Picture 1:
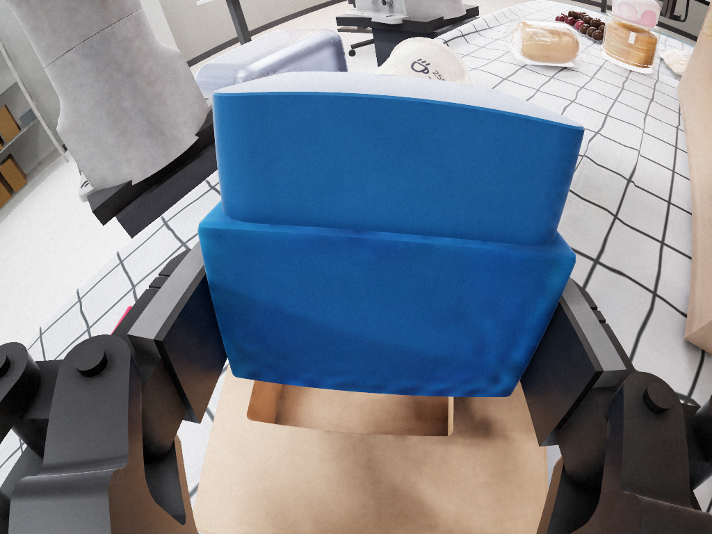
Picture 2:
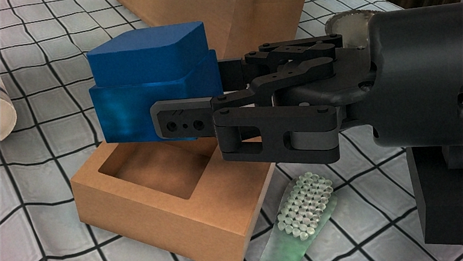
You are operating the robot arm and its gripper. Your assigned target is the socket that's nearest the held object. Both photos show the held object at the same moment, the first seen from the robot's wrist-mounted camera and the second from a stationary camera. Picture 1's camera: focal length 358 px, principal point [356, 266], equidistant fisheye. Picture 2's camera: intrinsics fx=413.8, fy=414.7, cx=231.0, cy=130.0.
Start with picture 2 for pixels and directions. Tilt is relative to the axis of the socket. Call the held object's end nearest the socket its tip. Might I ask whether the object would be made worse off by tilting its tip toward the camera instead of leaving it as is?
Yes
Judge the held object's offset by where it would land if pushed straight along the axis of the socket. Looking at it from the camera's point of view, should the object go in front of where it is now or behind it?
front
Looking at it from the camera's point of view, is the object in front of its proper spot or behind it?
behind
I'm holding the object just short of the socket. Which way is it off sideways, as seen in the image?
Right.
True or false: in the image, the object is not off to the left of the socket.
True
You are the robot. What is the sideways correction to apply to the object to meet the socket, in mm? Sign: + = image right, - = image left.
-4.6 mm
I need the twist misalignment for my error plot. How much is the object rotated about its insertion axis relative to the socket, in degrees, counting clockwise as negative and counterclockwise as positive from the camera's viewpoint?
4°
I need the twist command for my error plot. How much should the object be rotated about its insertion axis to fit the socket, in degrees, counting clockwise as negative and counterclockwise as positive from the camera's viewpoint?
-4°
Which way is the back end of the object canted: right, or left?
It's canted left.
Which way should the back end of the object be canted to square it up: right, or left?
It should be canted right.
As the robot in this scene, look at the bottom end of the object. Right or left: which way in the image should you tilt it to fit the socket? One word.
left
